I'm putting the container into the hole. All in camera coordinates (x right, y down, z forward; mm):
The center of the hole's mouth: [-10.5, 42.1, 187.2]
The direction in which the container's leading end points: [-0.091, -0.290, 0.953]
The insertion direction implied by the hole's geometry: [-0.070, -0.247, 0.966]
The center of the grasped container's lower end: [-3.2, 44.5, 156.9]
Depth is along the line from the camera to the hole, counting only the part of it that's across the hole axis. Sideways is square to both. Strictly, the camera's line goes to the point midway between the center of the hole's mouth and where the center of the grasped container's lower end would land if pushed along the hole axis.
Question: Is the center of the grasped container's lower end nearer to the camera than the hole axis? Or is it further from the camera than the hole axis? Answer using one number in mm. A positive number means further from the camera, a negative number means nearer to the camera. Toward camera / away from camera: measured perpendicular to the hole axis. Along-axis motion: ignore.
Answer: -4.9

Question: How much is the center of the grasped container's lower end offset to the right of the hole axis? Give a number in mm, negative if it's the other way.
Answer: 5.4

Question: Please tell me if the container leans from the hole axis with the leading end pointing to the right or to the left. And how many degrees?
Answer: 1° left

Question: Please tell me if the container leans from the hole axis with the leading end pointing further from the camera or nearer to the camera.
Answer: Nearer
